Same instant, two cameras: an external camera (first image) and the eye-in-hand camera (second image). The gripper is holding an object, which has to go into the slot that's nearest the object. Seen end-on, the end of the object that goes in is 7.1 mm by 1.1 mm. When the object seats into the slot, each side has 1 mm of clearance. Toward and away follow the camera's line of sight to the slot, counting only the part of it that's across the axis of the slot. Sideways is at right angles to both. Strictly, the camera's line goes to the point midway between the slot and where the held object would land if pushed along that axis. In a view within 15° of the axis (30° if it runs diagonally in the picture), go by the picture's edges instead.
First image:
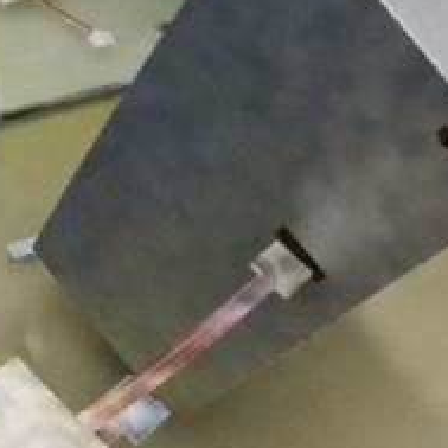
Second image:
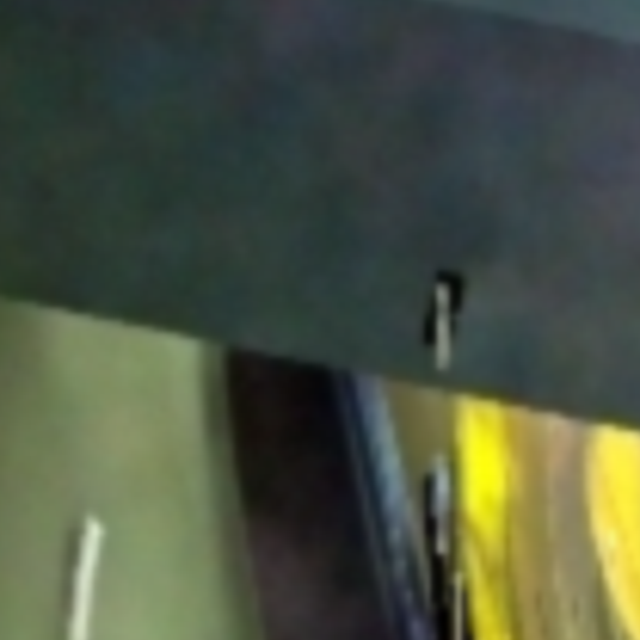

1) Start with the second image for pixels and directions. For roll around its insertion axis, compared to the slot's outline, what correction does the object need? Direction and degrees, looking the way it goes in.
Clockwise 12°
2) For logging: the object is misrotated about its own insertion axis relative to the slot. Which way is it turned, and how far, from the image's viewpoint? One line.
counterclockwise 12 degrees
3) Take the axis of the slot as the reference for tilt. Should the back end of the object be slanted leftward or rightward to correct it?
It should be slanted leftward.
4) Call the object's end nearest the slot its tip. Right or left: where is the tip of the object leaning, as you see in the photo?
left
